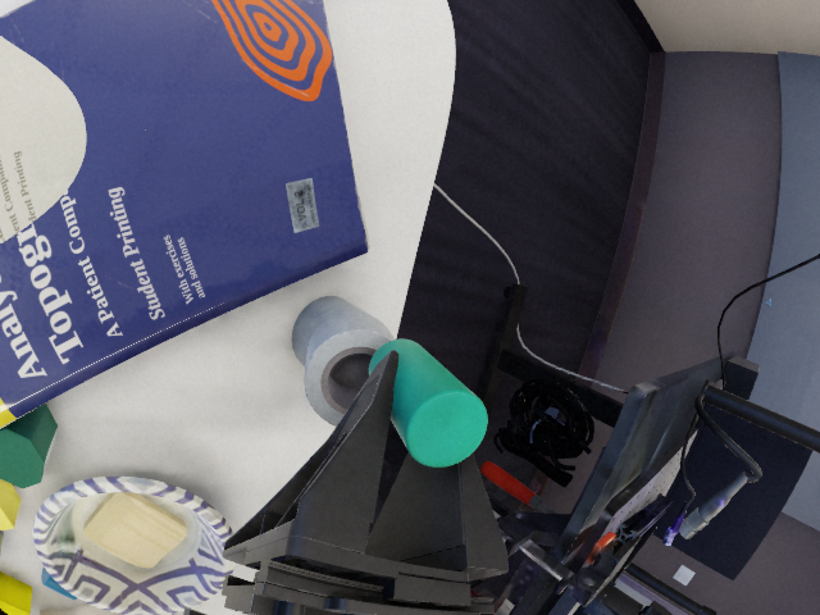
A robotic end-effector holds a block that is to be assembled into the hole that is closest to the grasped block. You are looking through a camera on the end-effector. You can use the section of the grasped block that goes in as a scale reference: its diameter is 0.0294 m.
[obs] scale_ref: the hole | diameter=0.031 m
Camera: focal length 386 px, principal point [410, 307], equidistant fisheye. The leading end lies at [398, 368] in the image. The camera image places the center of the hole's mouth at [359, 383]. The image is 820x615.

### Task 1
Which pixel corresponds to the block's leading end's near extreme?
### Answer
[388, 340]
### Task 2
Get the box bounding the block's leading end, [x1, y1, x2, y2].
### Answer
[368, 338, 428, 397]
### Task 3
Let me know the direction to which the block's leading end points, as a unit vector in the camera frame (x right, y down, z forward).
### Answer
[-0.30, -0.19, 0.94]
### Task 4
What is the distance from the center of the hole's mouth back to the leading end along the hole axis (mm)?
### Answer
11 mm
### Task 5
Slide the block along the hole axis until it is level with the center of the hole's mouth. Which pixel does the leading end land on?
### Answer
[394, 360]
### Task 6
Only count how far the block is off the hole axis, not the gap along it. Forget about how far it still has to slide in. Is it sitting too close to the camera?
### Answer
Yes
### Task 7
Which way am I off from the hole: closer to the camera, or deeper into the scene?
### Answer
Closer to the camera.
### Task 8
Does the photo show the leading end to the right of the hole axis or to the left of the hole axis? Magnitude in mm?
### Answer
Right, 20 mm
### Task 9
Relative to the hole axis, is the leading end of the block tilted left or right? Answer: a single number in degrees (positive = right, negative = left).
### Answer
-4
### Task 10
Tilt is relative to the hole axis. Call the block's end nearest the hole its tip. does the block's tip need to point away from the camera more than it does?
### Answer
yes
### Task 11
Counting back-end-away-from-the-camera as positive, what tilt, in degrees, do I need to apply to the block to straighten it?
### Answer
-2 degrees
